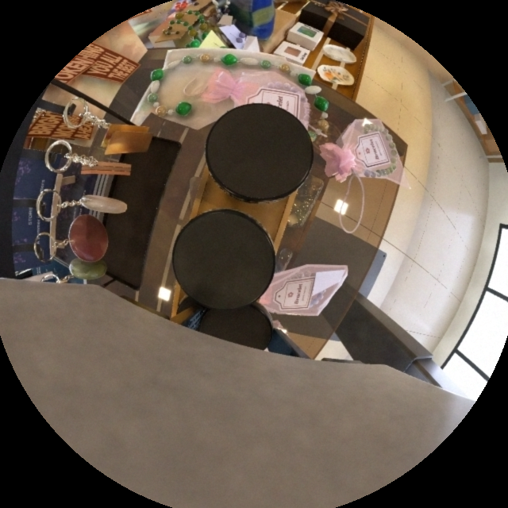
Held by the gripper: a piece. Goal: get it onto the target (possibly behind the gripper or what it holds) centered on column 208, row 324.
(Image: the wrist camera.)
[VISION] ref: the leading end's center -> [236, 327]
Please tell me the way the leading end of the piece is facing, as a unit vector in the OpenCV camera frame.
[0.01, -0.20, 0.98]
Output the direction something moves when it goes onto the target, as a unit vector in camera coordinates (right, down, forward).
[-0.05, -0.24, 0.97]
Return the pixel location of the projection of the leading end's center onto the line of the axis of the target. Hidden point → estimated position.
[207, 326]
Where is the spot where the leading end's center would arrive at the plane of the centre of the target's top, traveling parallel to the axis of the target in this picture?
[236, 324]
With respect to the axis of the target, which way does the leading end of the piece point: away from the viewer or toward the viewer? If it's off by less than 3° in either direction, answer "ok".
ok
